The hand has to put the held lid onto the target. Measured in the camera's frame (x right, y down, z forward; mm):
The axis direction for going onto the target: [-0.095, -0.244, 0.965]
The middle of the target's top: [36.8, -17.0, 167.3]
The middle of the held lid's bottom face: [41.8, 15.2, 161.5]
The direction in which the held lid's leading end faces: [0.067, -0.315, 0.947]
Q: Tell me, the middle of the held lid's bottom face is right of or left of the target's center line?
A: Right
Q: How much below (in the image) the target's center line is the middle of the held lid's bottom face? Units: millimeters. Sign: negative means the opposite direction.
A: 30
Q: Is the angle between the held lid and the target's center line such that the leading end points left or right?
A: Right
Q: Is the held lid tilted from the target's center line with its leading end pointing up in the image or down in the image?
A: Up
